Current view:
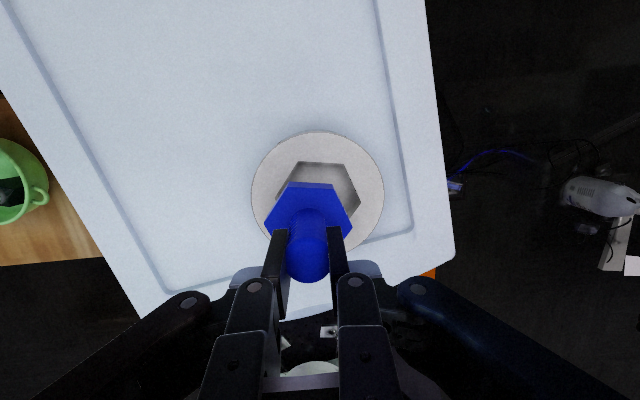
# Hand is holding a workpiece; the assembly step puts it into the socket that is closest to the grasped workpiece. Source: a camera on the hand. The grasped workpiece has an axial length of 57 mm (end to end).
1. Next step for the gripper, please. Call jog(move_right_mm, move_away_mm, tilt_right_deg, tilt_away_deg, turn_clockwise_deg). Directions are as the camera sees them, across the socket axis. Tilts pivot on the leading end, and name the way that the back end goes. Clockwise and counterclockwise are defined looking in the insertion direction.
jog(6.8, -7.1, 0, 1, 0)
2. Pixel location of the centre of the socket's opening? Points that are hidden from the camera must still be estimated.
(318, 200)
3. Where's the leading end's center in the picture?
(308, 217)
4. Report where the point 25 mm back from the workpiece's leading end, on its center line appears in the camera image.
(308, 234)
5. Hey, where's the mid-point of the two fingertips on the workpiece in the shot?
(309, 246)
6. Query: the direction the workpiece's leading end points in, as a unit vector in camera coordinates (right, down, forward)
[-0.04, -0.30, 0.95]
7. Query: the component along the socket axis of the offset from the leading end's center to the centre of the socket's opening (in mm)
11
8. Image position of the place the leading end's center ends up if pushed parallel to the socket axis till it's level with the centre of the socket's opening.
(308, 211)
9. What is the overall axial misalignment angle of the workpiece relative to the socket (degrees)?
1
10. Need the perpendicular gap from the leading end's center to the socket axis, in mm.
10
